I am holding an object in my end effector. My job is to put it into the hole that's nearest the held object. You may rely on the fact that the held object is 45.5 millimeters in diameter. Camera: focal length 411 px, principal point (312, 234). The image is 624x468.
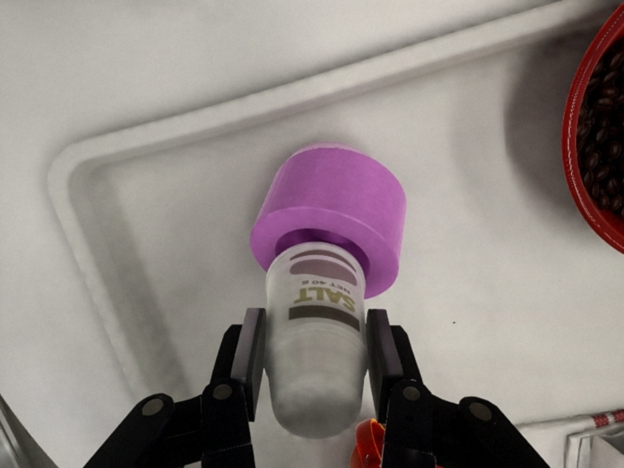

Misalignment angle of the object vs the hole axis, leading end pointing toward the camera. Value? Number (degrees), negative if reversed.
-25
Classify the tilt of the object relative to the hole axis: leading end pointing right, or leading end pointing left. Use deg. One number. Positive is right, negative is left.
-9
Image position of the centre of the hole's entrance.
(321, 261)
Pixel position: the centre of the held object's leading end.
(315, 284)
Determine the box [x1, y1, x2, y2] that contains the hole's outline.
[274, 228, 370, 288]
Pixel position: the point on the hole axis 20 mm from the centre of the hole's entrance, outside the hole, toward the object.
(311, 296)
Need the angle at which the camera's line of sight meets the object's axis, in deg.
35°
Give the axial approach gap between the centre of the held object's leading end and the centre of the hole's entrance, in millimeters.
13.1 mm
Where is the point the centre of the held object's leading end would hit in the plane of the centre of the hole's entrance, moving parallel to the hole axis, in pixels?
(321, 262)
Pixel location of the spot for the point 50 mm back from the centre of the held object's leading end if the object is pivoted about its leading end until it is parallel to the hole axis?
(285, 391)
